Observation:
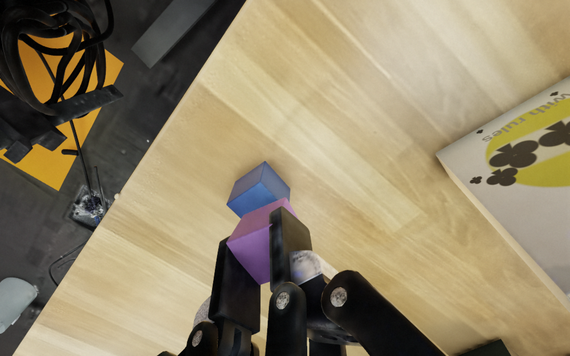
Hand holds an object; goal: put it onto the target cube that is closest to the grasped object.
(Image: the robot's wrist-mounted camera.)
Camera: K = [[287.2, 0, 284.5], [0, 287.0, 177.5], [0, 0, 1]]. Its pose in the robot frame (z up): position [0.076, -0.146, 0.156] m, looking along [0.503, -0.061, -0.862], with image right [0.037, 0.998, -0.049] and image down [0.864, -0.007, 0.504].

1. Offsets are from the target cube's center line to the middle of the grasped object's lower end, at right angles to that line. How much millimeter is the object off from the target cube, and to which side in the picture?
11.4 mm to the right
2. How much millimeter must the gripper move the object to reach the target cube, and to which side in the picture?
11.4 mm to the left
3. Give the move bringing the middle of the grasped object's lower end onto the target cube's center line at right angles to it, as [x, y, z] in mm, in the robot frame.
[0.6, -11.8, 0.0]
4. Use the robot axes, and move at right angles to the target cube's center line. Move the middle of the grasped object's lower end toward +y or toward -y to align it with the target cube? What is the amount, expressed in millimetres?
11.8 mm -y
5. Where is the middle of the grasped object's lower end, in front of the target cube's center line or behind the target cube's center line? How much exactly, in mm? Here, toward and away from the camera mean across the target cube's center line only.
3.0 mm in front
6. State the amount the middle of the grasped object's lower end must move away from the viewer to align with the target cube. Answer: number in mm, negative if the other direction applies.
3.0
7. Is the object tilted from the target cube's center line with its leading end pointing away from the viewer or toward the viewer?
Away
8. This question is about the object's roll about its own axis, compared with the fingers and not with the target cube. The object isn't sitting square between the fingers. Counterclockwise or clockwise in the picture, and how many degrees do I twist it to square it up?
Counterclockwise, 7.7°
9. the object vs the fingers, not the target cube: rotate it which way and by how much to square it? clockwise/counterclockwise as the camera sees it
counterclockwise, 7.7°
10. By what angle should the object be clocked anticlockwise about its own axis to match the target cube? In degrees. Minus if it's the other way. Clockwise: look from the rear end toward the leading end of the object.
8.1
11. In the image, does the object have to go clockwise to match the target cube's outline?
No.
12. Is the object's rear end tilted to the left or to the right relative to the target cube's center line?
Left
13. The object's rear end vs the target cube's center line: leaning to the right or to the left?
Left
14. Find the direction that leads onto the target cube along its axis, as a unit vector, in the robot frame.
[0.00, 0.00, -1.00]
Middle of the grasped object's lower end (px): (276, 226)
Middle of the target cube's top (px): (257, 209)
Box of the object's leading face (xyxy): [243, 196, 309, 253]
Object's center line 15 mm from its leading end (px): (269, 243)
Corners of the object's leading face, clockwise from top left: (243, 214), (286, 196), (309, 237), (267, 253)
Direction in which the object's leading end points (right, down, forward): [0.17, -0.37, 0.91]
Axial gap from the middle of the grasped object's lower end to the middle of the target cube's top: 15.6 mm
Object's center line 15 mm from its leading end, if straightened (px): (273, 247)
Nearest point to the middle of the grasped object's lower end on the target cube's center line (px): (253, 227)
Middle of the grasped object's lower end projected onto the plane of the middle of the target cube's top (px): (278, 208)
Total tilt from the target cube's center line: 11.0°
